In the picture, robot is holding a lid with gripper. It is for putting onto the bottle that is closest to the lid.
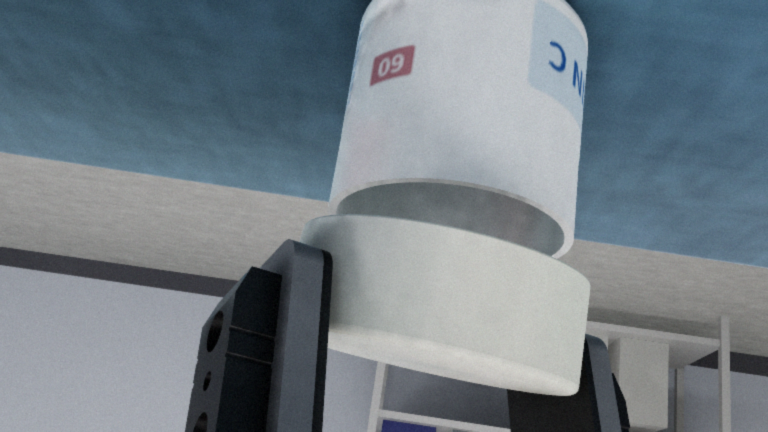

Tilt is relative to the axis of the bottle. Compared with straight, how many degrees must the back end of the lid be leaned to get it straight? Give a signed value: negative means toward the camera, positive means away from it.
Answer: -7°
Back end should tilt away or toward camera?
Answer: toward
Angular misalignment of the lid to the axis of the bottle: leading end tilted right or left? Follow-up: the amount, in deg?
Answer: 4° right
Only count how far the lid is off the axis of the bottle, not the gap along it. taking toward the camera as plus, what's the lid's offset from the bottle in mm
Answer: +7.5 mm
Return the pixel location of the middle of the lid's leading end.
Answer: (444, 260)
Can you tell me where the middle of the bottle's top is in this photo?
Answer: (448, 230)
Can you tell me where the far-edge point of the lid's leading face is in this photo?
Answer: (442, 285)
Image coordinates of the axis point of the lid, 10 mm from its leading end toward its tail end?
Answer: (433, 313)
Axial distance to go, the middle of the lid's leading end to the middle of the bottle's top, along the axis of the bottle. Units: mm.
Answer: 8.7 mm
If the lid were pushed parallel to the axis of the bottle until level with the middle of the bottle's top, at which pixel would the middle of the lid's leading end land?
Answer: (449, 216)
